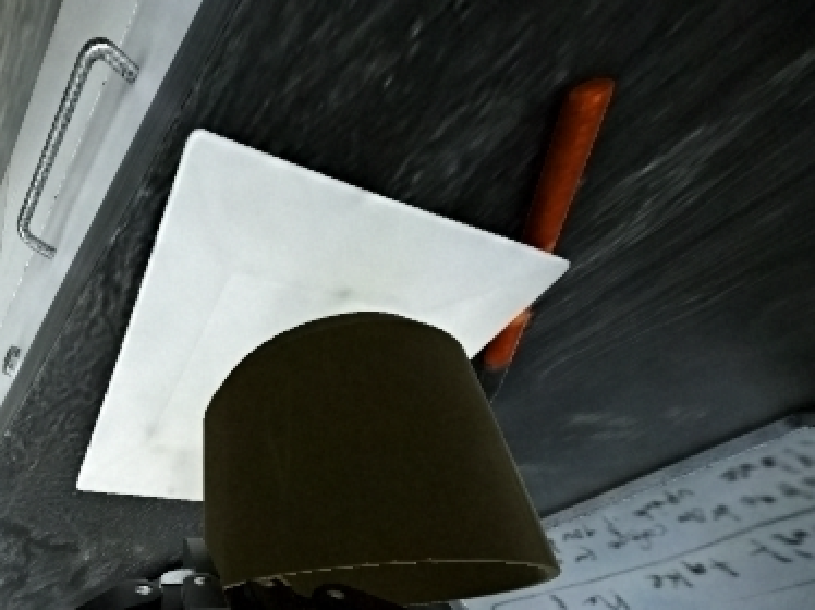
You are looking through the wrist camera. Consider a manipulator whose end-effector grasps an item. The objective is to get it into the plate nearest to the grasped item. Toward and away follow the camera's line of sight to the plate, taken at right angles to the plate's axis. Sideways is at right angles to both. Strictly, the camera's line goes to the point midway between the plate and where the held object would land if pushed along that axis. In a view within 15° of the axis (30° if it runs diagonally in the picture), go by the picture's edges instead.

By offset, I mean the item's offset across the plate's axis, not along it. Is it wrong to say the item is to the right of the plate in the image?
No
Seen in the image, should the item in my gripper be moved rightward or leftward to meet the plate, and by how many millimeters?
Leftward, 17 mm
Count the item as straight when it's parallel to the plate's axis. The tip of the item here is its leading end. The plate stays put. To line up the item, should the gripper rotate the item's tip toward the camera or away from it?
Rotate the tip 8° away from the camera.
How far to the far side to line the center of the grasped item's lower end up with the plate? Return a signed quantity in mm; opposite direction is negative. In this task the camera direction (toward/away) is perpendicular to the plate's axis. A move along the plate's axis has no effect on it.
26
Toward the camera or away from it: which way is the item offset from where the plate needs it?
Toward
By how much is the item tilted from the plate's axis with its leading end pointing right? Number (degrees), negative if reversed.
13
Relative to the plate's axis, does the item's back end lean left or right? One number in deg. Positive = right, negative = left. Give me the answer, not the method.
-13
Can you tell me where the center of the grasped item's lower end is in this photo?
(315, 383)
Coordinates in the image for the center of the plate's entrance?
(278, 395)
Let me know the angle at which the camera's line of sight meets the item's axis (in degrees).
56°
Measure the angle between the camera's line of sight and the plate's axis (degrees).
47°
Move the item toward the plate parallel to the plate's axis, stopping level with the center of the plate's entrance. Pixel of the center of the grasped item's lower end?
(293, 344)
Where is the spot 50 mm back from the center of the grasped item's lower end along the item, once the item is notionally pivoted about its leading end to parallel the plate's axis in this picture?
(363, 470)
